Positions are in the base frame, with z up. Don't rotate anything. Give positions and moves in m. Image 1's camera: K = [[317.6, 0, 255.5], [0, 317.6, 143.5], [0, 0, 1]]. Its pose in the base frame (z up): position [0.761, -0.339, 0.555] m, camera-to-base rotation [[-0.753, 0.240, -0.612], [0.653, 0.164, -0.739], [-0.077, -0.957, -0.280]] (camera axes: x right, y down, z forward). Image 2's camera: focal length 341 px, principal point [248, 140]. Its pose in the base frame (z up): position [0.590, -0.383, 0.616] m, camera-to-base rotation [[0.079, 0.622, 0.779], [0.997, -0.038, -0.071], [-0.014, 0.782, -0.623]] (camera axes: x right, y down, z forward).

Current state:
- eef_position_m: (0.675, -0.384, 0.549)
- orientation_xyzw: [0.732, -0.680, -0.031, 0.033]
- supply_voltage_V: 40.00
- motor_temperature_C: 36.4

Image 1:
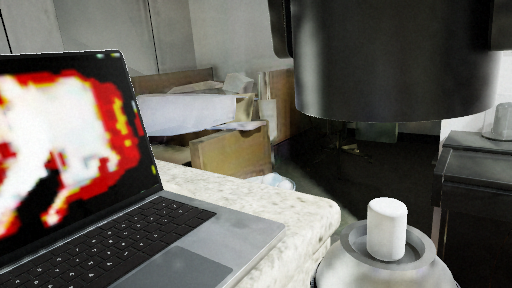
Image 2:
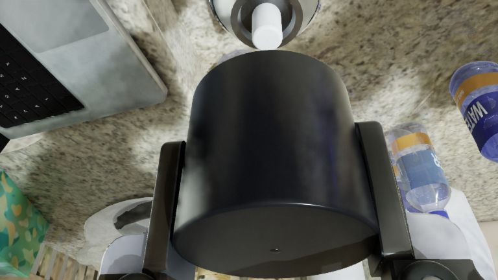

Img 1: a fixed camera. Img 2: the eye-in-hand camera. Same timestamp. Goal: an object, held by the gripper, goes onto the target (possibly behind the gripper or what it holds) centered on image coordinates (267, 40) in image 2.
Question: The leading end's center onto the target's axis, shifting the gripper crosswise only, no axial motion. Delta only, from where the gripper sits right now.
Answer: (-0.004, 0.000, 0.000)

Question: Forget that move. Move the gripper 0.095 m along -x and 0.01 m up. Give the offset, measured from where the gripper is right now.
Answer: (-0.095, 0.000, 0.010)
